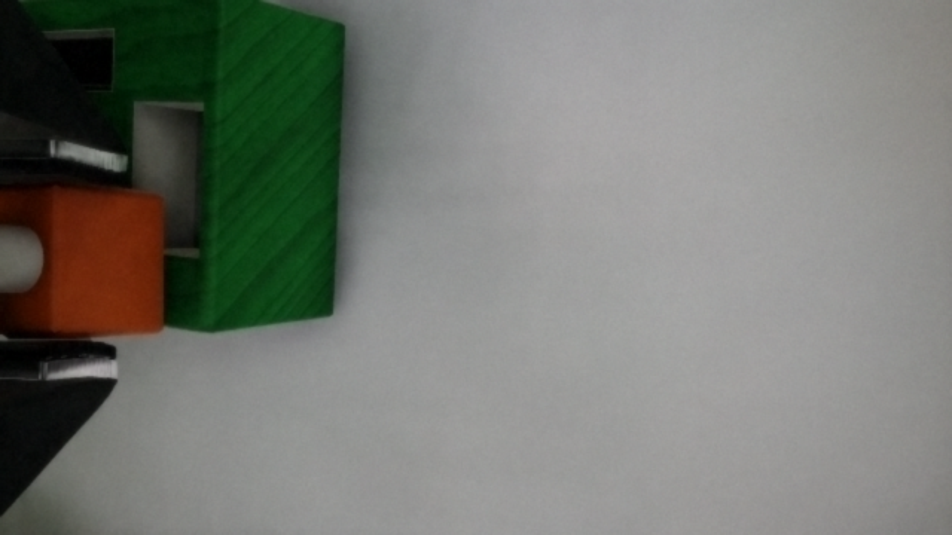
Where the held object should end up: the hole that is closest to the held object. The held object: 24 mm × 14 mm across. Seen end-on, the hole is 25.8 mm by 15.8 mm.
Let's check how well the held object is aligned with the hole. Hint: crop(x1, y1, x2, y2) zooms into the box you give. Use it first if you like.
crop(0, 55, 480, 535)
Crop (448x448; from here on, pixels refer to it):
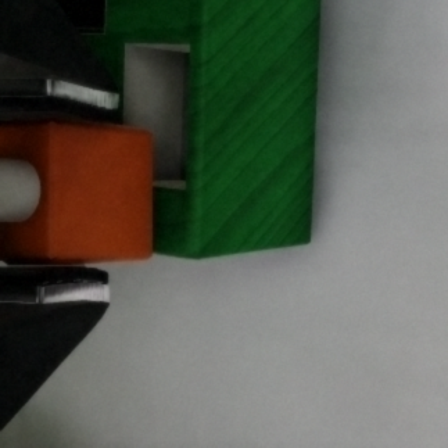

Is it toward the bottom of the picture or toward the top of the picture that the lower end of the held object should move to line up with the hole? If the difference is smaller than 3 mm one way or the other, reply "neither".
up

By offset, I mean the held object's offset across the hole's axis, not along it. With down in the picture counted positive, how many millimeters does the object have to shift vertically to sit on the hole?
-14.7 mm

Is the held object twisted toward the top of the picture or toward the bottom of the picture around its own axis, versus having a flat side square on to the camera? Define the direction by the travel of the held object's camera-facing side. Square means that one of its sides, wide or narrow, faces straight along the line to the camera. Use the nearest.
up

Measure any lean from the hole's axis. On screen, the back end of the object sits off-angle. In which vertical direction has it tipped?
Up

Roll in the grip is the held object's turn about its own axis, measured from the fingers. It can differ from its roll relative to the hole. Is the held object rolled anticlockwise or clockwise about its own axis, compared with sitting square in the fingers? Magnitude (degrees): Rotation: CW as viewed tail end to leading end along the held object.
anticlockwise, 3°

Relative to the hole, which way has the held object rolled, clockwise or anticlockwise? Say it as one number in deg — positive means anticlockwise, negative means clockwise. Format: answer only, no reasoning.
7

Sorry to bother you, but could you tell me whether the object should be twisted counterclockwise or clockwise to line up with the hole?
Clockwise

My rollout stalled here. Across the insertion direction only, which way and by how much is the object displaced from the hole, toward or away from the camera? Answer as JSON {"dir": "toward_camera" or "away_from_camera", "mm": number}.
{"dir": "away_from_camera", "mm": 3.8}

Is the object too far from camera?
Yes
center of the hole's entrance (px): [151, 115]
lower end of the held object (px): [131, 196]
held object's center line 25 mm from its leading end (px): [14, 190]
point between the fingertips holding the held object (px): [44, 192]
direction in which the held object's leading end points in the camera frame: [0.45, 0.03, 0.89]
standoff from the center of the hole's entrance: 1.5 mm
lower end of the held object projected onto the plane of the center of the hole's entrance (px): [137, 195]
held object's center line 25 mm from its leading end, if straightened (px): [12, 202]
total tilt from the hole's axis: 5°
